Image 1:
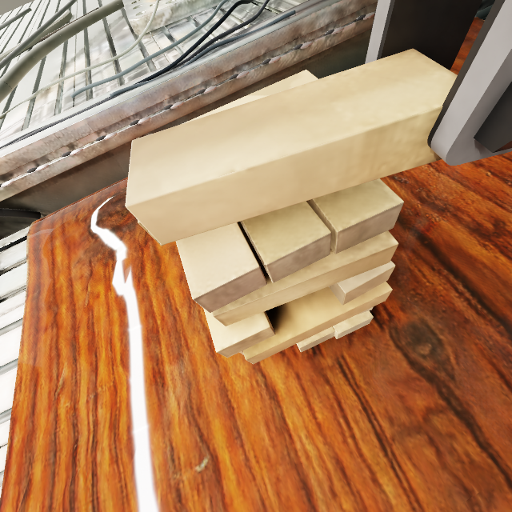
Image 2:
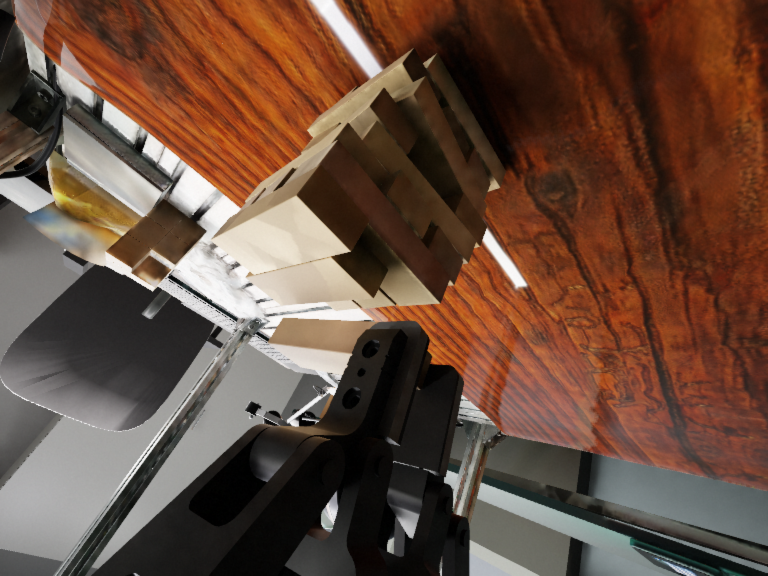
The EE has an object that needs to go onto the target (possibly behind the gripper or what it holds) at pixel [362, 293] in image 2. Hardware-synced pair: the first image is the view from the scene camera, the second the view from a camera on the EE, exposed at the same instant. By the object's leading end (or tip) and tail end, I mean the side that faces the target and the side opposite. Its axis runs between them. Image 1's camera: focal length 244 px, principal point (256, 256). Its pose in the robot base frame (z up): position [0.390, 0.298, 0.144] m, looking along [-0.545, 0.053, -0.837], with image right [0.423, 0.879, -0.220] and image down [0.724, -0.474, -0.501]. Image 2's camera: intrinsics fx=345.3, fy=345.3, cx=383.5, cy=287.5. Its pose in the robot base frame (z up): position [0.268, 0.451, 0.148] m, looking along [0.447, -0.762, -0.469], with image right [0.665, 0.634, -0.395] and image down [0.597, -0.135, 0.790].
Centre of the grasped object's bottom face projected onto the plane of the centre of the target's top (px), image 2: (370, 294)
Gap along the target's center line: 22.5 mm
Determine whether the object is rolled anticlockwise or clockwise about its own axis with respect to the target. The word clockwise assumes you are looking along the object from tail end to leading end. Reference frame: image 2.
Clockwise
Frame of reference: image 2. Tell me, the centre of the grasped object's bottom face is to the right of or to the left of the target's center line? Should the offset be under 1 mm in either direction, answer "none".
Right
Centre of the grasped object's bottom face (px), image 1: (287, 172)
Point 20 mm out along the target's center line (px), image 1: (272, 181)
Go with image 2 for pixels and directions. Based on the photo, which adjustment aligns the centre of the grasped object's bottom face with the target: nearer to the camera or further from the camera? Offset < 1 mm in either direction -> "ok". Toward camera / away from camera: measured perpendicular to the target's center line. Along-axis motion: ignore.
Further
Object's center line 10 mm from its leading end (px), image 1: (284, 139)
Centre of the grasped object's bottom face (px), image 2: (350, 334)
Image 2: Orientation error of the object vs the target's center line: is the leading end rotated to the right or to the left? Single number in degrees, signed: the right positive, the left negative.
-1
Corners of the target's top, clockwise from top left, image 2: (329, 278), (364, 274), (396, 308), (360, 308)
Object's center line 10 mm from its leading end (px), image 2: (340, 354)
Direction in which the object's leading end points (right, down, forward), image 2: [0.37, -0.79, 0.49]
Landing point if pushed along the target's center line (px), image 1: (294, 222)
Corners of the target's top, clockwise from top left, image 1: (239, 212), (300, 188), (331, 237), (259, 266)
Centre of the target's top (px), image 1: (281, 224)
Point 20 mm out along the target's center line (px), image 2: (344, 327)
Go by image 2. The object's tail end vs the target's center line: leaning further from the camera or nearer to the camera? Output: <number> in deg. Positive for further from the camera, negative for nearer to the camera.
-1
